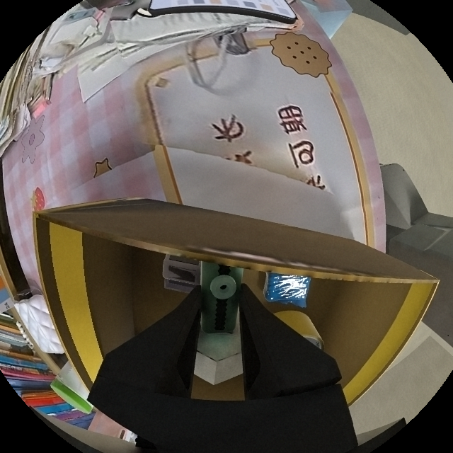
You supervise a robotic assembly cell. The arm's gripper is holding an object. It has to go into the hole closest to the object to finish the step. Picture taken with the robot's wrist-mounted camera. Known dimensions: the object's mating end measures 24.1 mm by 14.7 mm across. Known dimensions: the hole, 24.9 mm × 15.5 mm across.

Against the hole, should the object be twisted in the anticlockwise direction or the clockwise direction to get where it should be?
clockwise

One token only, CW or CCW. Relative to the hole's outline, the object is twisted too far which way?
CCW

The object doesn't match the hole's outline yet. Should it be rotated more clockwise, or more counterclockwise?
It should be rotated more clockwise.

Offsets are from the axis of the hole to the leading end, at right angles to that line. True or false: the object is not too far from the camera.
True

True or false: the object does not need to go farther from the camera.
False

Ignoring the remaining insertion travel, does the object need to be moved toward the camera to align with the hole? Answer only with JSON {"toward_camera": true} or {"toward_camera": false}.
{"toward_camera": false}

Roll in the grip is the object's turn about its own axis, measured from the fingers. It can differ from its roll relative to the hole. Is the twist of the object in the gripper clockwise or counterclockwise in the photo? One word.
counterclockwise
